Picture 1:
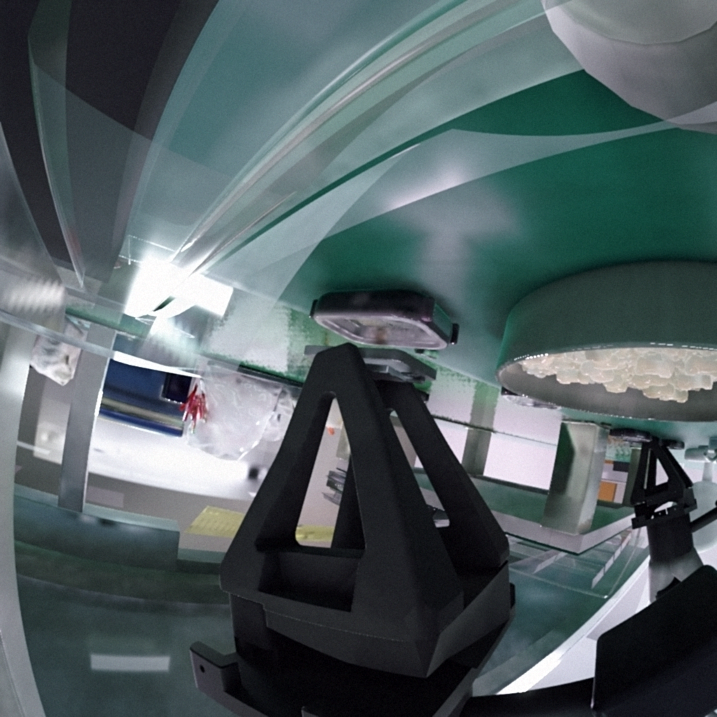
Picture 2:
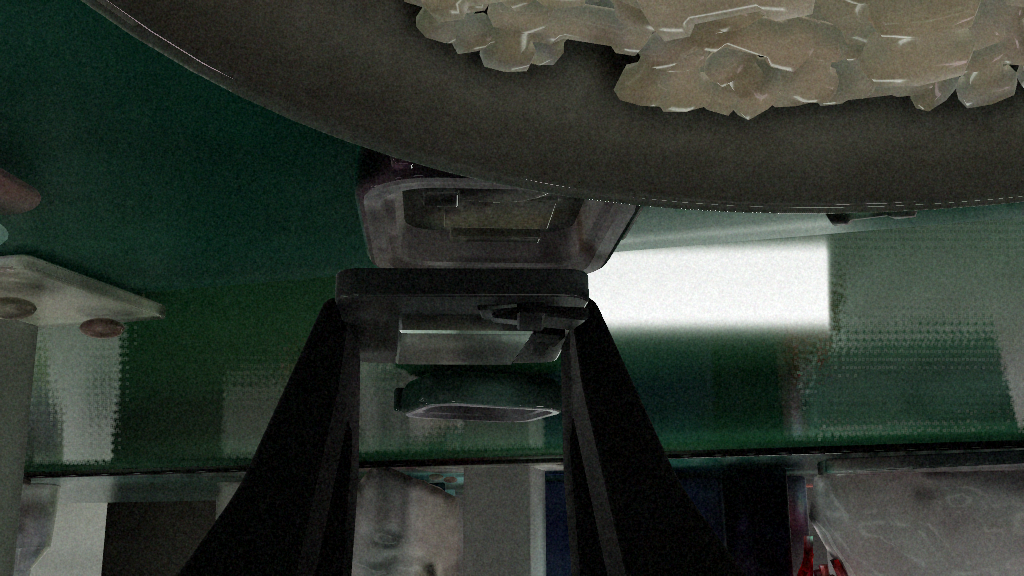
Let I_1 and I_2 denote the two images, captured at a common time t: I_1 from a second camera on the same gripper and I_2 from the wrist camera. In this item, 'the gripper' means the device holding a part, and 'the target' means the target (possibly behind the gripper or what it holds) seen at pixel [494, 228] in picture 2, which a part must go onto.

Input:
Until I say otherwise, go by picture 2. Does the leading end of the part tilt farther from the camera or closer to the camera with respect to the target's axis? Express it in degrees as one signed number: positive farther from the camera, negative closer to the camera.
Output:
1
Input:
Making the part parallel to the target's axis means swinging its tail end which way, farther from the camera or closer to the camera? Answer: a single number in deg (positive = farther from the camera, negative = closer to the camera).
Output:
1
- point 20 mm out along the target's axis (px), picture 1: [369, 385]
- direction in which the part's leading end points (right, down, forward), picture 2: [-0.02, -0.96, 0.27]
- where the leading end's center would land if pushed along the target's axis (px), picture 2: [460, 224]
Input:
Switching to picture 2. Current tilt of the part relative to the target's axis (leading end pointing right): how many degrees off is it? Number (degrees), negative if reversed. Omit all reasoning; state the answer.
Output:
-1
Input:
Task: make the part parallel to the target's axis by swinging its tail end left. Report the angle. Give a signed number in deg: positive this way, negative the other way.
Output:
1
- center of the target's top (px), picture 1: [381, 329]
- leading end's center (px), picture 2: [460, 309]
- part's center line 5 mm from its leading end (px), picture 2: [460, 347]
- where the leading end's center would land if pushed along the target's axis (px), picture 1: [378, 325]
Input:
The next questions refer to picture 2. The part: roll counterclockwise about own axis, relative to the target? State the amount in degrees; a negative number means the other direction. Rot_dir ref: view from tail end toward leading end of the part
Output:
1
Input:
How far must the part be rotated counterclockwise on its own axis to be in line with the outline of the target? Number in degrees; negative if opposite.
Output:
-1
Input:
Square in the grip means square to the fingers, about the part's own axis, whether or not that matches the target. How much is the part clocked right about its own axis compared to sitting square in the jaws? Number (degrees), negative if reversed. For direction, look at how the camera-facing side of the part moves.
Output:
1
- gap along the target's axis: 12 mm
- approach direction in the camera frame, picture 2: [-0.01, -0.97, 0.25]
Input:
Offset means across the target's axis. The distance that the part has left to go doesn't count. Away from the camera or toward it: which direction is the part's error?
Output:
Toward the camera.
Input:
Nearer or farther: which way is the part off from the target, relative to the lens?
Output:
Nearer
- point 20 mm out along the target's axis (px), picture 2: [495, 375]
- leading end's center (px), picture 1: [371, 358]
